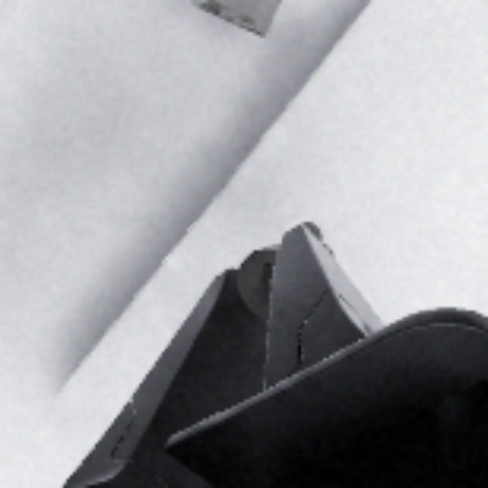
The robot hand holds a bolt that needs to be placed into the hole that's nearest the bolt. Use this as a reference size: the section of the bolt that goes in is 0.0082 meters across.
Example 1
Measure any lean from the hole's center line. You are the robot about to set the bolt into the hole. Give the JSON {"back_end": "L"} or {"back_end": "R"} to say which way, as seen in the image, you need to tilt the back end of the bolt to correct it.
{"back_end": "R"}
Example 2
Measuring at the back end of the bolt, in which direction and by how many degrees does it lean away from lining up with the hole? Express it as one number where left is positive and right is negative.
+14°
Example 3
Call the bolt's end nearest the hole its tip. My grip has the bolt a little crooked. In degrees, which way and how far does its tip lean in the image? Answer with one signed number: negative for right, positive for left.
-14°
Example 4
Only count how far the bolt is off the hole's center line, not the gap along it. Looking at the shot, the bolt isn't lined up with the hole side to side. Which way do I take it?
Left
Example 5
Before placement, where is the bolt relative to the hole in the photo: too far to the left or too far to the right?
It's too far to the right.
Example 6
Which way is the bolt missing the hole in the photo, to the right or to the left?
It's missing it to the right.
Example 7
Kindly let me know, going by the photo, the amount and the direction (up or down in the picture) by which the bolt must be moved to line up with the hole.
Up, 4.8 mm
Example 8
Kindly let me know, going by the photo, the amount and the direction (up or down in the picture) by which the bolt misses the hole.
Down, 4.8 mm
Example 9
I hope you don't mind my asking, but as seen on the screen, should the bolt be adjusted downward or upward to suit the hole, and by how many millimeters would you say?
Upward, 4.8 mm
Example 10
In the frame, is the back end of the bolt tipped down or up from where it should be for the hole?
down
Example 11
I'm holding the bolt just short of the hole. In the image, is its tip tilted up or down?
Up
